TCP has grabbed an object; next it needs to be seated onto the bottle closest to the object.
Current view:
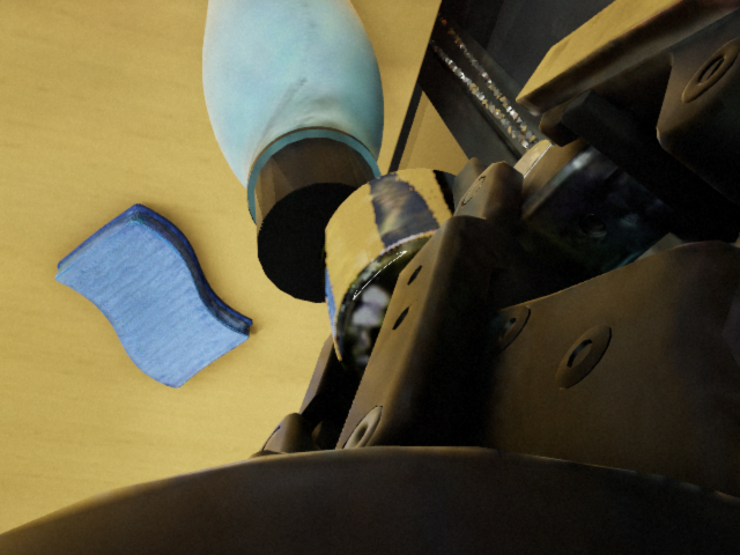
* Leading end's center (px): (411, 254)
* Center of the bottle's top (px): (326, 245)
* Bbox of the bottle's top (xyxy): [257, 182, 394, 303]
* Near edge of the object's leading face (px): (389, 172)
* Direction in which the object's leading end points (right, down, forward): [-0.15, -0.50, 0.85]
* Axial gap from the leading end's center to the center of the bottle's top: 26 mm
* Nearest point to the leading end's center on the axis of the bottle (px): (338, 303)
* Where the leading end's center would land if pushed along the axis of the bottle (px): (390, 201)
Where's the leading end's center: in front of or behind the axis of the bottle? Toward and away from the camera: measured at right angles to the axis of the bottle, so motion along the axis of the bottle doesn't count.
In front
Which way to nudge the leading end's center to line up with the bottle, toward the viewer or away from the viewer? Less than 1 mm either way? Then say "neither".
Away
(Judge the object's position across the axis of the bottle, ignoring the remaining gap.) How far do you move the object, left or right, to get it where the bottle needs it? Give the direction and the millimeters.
18 mm left
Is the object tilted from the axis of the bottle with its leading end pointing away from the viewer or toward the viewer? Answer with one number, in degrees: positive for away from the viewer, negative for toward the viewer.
1
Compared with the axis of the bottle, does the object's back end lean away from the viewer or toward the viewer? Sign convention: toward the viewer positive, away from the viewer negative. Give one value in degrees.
1
